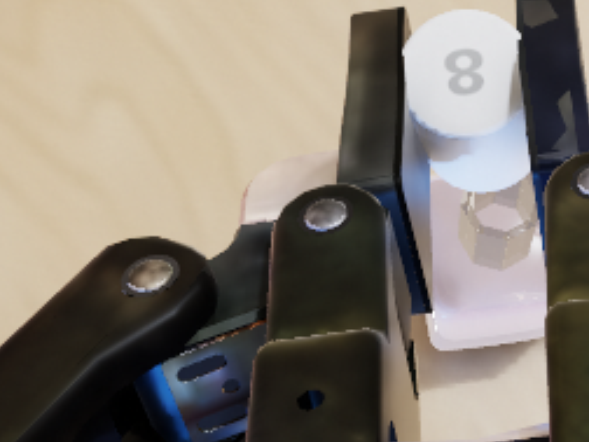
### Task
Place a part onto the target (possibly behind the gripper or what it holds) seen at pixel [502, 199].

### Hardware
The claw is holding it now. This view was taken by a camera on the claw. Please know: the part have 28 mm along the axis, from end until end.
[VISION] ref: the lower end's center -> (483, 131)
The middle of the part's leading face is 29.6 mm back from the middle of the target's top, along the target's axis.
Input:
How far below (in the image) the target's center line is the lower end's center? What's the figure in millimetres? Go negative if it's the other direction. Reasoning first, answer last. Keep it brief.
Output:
Lower end at (483, 131), target at (502, 199)
Gap along the axis ≈ 29.6 mm
Pushed straight on, it lands at (478, 184)
Its miss has a component of 14.5 px toward the top of the picture
Scale that way ≈ 6.05 px/mm
Offset = 14.5 / 6.05 = 2.4 mm
Answer: -2.4
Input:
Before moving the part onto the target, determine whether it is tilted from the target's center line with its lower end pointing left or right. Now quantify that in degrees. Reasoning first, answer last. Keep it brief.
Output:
Lower end at (483, 131)
20 mm back along its center line: (470, 89)
If it were straight, that would be at (487, 87)
The difference has a component of 17.4 px left
At about 7.75 px/mm, that's 17.4 / 7.75 = 2.2 mm
Its rear end leans asin(2.2 / 20) = 6° that way, so its lower end points right
Answer: Right, 6°
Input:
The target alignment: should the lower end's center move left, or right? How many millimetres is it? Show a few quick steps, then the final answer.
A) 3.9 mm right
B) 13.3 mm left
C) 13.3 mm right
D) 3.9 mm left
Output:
Lower end at (483, 131), target at (502, 199)
Gap along the axis ≈ 29.6 mm
Pushed straight on, it lands at (478, 184)
Its miss has a component of 24.4 px left
Scale that way ≈ 6.24 px/mm
Offset = 24.4 / 6.24 = 3.9 mm
Answer: A
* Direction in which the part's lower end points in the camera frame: [0.00, 0.29, 0.96]
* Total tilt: 7°
